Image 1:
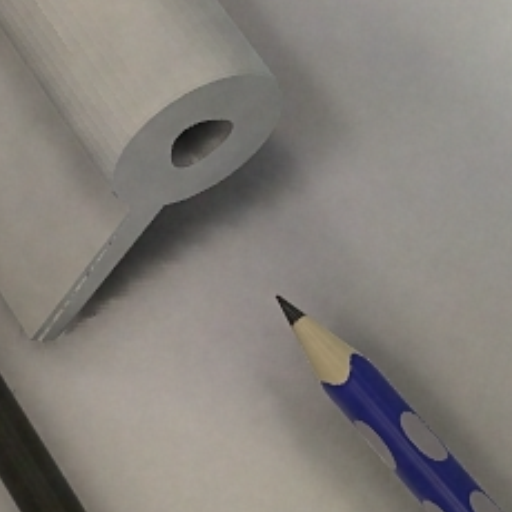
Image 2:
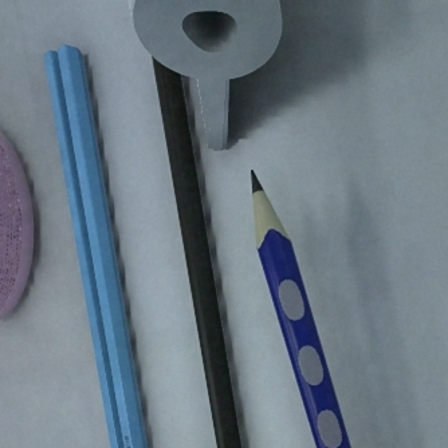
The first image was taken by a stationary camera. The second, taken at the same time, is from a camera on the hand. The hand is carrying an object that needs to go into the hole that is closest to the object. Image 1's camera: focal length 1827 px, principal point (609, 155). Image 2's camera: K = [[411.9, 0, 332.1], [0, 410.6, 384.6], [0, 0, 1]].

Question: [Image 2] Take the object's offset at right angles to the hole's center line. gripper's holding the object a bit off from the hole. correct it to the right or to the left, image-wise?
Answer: to the left
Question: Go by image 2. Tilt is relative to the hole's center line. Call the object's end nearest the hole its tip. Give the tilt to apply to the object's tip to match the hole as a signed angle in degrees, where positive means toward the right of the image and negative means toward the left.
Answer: +8°
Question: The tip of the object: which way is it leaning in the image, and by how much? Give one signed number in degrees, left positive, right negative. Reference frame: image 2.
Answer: 8°
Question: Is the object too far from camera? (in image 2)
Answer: Yes
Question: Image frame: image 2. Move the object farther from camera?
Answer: No
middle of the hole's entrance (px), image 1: (199, 141)
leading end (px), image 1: (277, 296)
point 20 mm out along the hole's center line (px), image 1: (278, 253)
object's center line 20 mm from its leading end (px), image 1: (372, 406)
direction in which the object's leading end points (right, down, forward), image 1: [-0.67, -0.71, 0.24]
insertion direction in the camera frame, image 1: [-0.59, -0.73, 0.35]
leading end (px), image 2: (251, 170)
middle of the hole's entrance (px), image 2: (210, 31)
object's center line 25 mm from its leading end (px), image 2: (286, 289)
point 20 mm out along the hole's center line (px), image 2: (228, 144)
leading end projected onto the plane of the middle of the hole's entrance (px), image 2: (235, 61)
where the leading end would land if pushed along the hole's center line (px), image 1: (194, 178)
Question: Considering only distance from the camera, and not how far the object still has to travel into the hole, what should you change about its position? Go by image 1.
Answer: Move it closer to the camera
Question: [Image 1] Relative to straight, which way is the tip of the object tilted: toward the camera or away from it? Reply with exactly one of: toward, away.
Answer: toward
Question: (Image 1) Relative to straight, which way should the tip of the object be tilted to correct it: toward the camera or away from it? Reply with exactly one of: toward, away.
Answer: away
